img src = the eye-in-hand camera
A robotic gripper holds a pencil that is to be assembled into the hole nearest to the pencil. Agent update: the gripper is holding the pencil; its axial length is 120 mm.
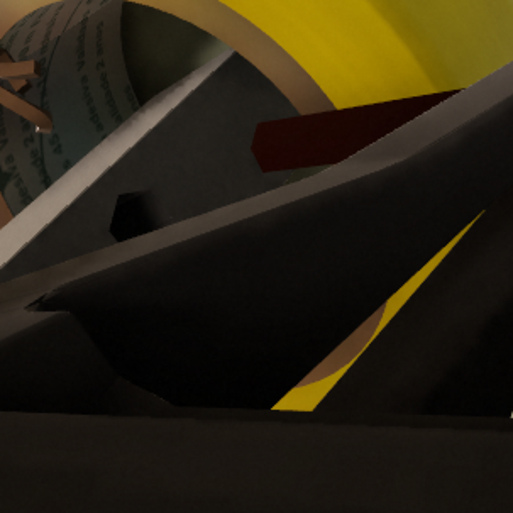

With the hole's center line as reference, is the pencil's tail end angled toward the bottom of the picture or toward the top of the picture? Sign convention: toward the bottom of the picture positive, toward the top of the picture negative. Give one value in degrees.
14
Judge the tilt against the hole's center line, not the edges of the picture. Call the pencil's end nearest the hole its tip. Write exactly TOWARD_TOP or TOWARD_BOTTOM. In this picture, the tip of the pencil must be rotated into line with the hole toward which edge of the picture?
TOWARD_BOTTOM
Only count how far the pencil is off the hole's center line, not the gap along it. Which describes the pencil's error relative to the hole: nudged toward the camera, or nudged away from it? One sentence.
It's nudged toward the camera.
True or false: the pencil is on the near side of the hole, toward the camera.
True
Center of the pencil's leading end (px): (269, 146)
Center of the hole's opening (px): (141, 224)
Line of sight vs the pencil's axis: 49 deg
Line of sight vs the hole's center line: 39 deg
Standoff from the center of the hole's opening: 33 mm
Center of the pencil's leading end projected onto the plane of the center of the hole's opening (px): (126, 220)
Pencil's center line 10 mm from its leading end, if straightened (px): (321, 119)
